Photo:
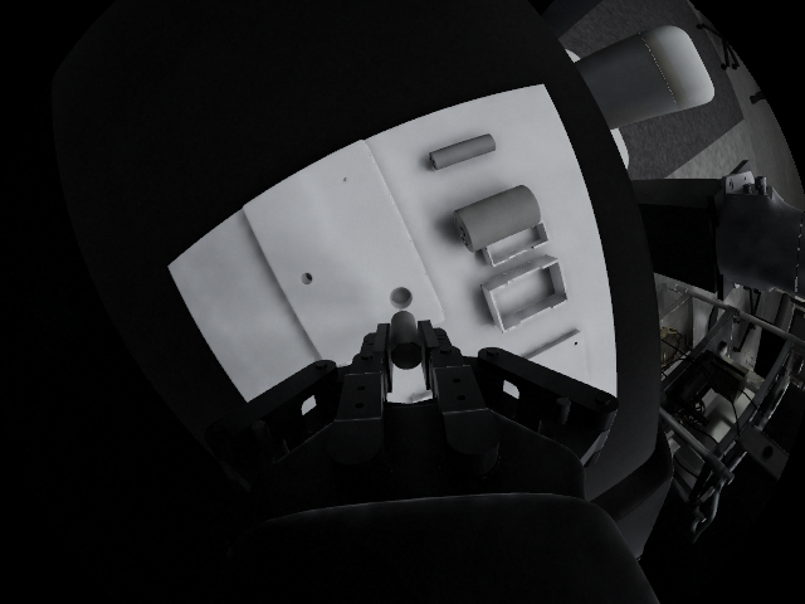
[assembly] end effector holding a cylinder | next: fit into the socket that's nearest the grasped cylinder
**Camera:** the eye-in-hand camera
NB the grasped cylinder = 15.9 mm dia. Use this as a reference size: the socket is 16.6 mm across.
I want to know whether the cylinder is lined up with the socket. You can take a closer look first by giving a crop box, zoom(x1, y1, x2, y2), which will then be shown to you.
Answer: zoom(350, 250, 480, 380)
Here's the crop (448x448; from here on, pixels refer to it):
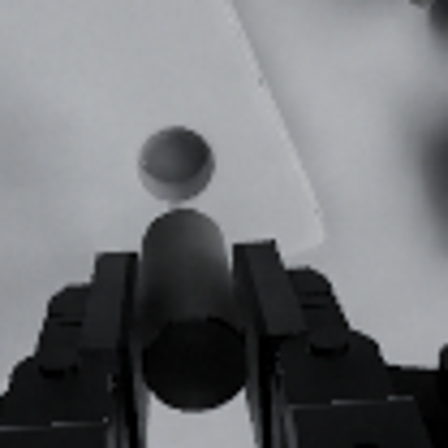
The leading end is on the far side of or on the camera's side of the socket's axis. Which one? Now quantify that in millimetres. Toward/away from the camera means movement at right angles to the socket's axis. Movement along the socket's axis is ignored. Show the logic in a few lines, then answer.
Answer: Leading end at (183, 247), socket at (175, 165)
Gap along the axis ≈ 30.5 mm
Pushed straight in, it lands at (177, 197)
Its miss has a component of 32.5 px away from the camera
Scale that way ≈ 4.39 px/mm
Offset = 32.5 / 4.39 = 7.4 mm
Final answer: far side, 7.4 mm
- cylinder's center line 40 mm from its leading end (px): (193, 338)
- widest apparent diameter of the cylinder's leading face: 83 px
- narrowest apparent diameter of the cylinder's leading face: 78 px
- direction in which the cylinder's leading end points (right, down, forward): [-0.04, -0.28, 0.96]
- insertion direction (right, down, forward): [-0.04, -0.29, 0.96]
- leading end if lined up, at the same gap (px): (180, 210)
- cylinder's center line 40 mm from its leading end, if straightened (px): (193, 341)
